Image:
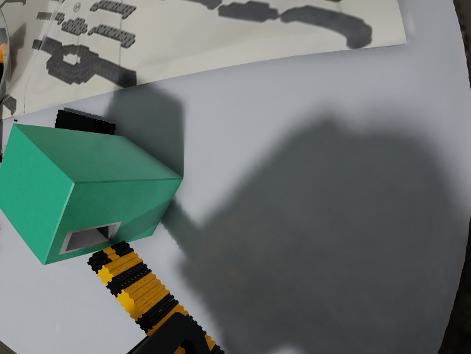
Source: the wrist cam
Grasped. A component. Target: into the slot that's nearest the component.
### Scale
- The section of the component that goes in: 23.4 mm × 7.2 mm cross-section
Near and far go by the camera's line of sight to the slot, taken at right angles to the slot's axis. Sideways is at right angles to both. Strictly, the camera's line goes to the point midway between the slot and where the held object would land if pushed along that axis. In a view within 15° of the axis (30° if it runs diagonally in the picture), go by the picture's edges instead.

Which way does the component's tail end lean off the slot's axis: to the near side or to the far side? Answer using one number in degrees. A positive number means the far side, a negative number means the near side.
13
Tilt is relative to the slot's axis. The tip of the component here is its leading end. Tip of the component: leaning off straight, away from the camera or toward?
Toward
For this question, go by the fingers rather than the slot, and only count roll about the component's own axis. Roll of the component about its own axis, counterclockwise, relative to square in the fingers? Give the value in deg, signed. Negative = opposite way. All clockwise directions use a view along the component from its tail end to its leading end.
-2
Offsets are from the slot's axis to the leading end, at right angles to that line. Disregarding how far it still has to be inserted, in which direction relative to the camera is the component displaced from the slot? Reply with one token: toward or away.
away
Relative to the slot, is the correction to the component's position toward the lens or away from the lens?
Toward the lens
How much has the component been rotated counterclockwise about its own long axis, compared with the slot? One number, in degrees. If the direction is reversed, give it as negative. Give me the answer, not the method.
-1
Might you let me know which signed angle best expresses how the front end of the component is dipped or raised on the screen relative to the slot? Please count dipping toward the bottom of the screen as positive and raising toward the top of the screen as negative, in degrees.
-7°
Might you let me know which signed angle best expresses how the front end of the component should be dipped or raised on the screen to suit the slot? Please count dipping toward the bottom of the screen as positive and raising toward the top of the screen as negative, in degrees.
+7°
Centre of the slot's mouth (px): (92, 237)
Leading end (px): (106, 250)
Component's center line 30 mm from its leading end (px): (149, 302)
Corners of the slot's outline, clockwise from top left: (72, 232), (116, 224), (108, 240), (64, 251)
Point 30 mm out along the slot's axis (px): (142, 286)
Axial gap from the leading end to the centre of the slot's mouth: 2 mm
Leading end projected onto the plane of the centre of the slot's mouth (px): (102, 247)
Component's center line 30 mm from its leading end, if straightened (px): (154, 295)
